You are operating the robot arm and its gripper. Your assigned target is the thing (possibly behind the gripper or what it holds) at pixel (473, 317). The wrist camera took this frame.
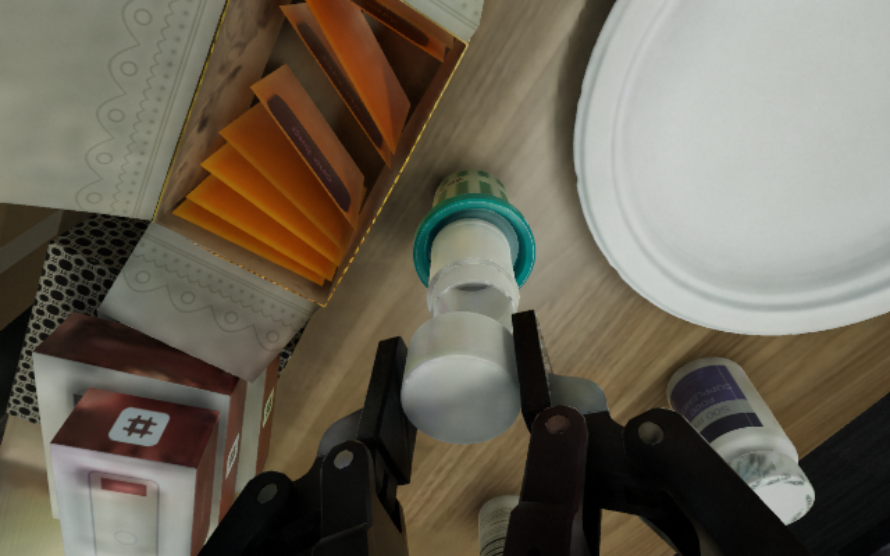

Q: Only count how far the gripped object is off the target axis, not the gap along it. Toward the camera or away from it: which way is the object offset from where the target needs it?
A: Toward
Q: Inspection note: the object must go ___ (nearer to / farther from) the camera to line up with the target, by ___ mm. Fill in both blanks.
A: Farther from, 5.3 mm
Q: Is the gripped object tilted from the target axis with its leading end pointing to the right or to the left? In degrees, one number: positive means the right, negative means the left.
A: +2
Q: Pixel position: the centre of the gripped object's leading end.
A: (463, 356)
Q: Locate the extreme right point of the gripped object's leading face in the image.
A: (519, 357)
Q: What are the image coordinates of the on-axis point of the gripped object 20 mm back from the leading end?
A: (460, 405)
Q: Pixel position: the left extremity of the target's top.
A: (429, 318)
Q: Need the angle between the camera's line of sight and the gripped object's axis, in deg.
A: 40°
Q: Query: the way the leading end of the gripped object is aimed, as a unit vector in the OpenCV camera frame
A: [0.07, -0.53, 0.85]
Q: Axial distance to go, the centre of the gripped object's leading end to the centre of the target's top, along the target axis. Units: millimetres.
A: 27.6 mm
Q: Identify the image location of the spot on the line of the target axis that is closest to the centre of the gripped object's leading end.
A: (475, 370)
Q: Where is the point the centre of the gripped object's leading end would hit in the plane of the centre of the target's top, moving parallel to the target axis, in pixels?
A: (463, 305)
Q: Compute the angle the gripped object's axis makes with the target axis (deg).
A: 3°
